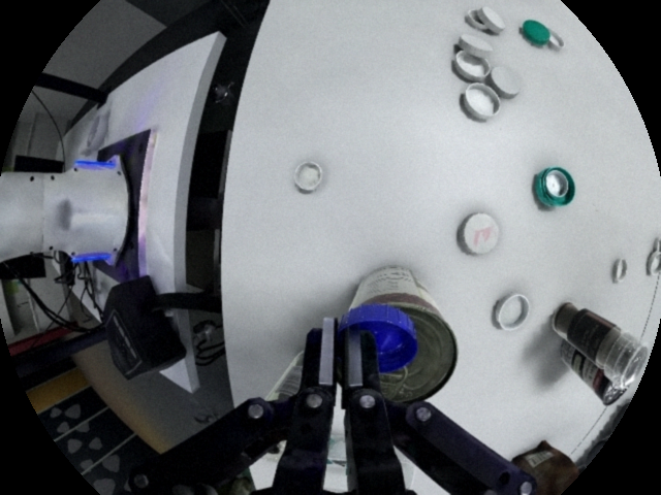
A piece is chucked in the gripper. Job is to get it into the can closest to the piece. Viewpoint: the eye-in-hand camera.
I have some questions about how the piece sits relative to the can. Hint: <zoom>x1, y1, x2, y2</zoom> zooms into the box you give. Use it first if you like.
<zoom>220, 130, 560, 470</zoom>
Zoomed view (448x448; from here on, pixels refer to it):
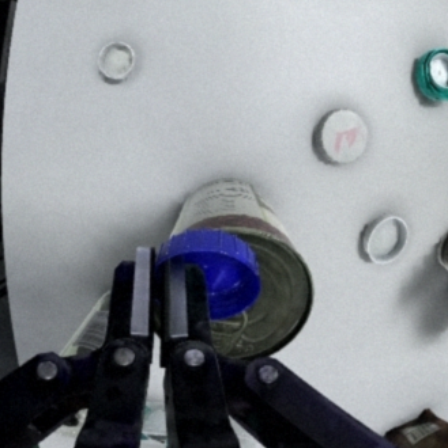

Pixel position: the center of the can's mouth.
(229, 308)

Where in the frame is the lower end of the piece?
(205, 266)

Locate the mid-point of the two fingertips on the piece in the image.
(157, 268)

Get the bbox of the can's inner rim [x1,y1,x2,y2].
[146, 231, 312, 365]

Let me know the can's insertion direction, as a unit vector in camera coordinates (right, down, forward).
[0.23, -0.11, 0.97]

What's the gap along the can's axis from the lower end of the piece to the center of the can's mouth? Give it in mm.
8 mm

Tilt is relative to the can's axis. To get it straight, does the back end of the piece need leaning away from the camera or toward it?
Toward the camera

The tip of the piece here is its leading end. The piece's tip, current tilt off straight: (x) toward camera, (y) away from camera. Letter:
x

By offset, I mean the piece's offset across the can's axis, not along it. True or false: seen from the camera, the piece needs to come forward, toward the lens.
False

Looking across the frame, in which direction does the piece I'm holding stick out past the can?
To the left.

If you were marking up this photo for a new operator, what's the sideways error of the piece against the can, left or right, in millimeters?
Left, 10 mm
